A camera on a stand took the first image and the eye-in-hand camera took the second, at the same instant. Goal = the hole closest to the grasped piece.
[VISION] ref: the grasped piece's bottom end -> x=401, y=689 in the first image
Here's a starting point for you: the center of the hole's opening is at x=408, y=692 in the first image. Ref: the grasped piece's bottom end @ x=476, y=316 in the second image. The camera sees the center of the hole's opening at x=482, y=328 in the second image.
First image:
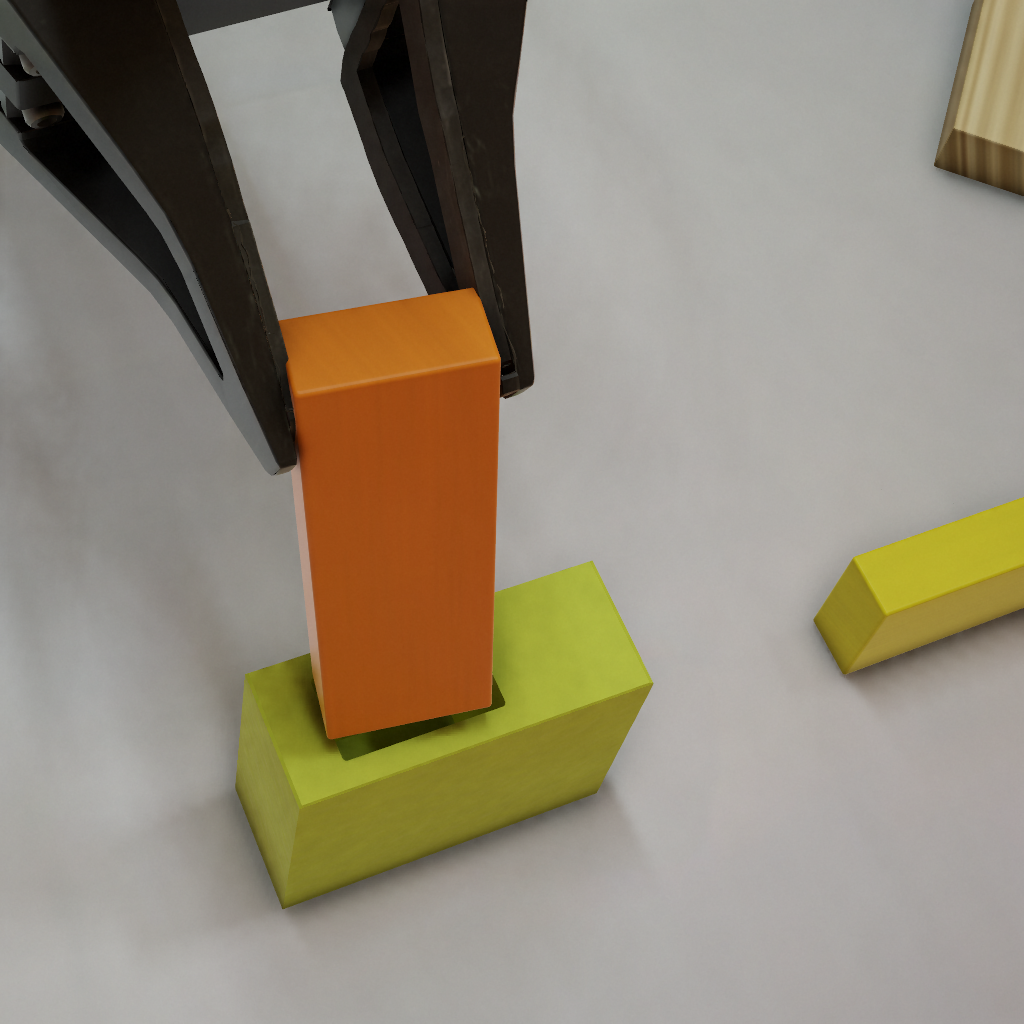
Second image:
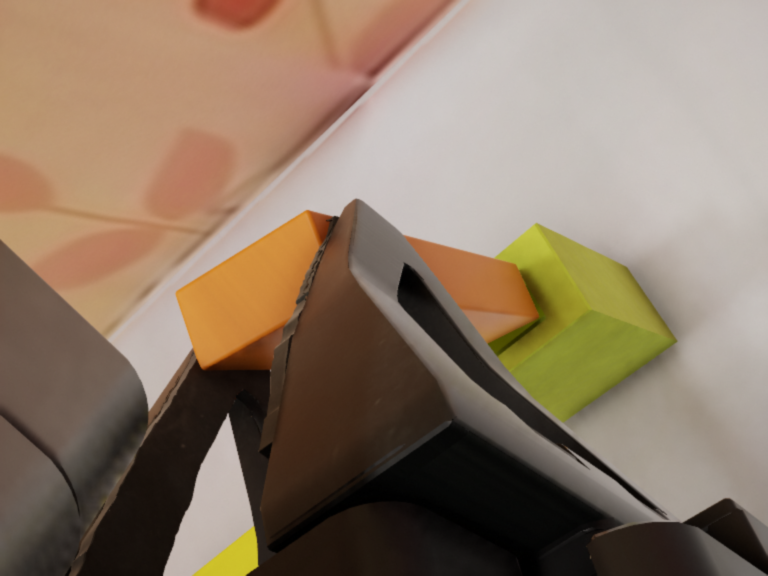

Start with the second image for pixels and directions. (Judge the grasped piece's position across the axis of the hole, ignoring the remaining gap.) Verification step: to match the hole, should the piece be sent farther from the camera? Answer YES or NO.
YES

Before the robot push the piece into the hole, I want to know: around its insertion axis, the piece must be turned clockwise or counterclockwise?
Counterclockwise

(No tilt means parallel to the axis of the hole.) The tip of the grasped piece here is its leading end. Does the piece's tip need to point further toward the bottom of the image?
Yes

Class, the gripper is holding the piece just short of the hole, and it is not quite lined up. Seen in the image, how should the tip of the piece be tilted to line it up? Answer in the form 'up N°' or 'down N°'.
down 4°

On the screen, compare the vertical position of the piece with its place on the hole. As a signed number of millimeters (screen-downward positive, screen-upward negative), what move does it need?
+2.4 mm

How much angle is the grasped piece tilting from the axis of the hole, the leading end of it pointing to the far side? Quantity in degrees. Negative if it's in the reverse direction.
10

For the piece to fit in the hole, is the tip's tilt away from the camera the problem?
Yes
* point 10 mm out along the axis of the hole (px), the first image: x=414, y=668
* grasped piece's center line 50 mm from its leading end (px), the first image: x=394, y=512
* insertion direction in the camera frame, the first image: [-0.15, 0.49, 0.86]
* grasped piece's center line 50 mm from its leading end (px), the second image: x=374, y=305
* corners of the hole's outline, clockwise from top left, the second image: x=423, y=338, x=514, y=263, x=546, y=318, x=451, y=391
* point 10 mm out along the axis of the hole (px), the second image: x=460, y=322
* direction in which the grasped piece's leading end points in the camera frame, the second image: [0.48, 0.07, 0.88]
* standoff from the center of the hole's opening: 5.0 mm
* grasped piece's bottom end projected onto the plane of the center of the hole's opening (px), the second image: x=487, y=319
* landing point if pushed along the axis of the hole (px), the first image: x=398, y=701

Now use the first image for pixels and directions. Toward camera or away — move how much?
2.2 mm away from the camera.

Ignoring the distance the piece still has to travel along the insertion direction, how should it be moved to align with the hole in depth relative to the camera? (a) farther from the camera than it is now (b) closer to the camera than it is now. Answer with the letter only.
a
